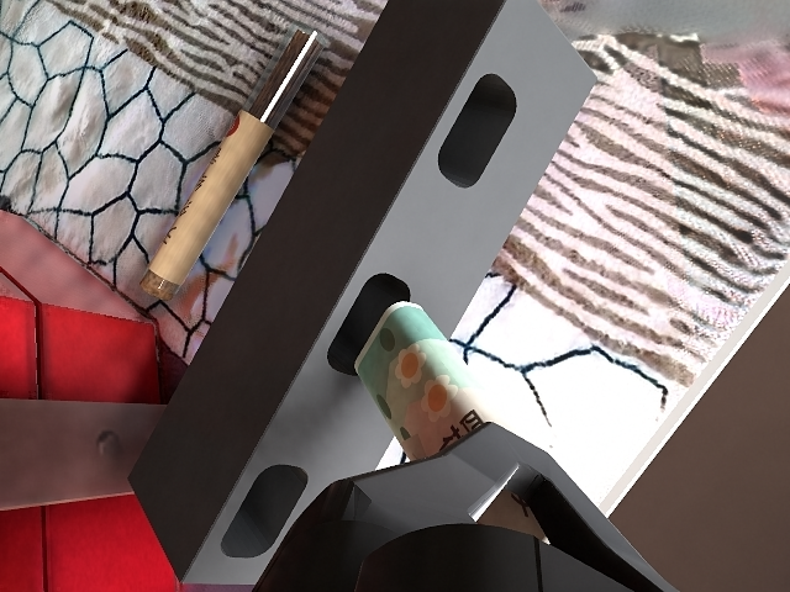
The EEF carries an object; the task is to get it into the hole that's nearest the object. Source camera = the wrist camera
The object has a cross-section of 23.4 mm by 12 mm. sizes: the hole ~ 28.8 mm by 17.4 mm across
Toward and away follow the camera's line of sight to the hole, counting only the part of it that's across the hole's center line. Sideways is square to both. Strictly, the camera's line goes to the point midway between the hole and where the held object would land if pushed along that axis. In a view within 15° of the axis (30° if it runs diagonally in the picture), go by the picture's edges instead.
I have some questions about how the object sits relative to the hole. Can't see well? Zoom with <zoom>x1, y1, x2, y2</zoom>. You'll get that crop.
<zoom>250, 162, 680, 592</zoom>
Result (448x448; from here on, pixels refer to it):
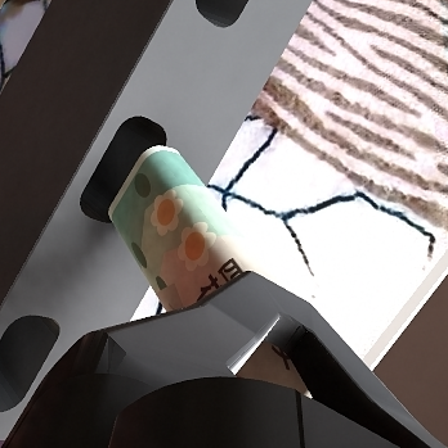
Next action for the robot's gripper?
Tilt the object's rear end 14 degrees up in the image, pivoting on its leading end. Roll it 11 degrees clockwise, as seen from its rear end. Then slide it straight in.
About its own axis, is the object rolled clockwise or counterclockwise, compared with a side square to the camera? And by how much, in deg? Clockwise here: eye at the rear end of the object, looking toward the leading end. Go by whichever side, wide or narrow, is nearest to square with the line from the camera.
Counterclockwise, 33 degrees
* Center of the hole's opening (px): [124, 170]
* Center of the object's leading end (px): [142, 183]
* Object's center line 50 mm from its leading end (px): [252, 342]
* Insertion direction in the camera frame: [-0.59, -0.37, 0.72]
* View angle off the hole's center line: 44 degrees
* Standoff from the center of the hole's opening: 7.8 mm
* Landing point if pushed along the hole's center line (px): [125, 170]
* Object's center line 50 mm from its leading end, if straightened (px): [294, 293]
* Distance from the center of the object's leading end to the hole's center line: 0.2 mm
